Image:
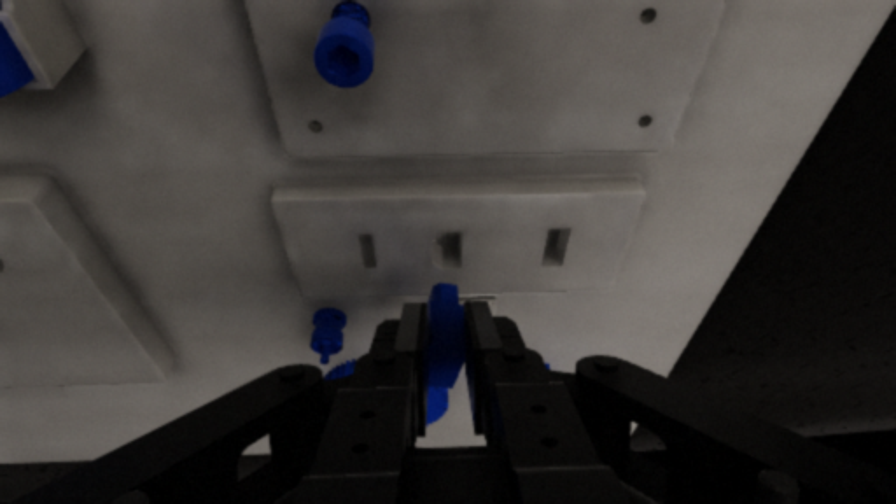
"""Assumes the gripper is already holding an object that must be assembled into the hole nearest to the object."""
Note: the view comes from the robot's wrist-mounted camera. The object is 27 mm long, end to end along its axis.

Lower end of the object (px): (440, 300)
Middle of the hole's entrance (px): (447, 251)
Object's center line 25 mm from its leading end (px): (442, 362)
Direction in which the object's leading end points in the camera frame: [-0.04, -0.68, 0.74]
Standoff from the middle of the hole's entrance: 14.9 mm
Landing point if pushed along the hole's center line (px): (438, 266)

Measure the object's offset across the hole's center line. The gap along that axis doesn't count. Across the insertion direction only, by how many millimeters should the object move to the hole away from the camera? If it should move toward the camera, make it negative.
-7.4 mm

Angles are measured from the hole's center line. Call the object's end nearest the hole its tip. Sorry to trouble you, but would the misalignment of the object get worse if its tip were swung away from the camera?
Yes

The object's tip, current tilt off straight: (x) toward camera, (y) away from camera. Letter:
y
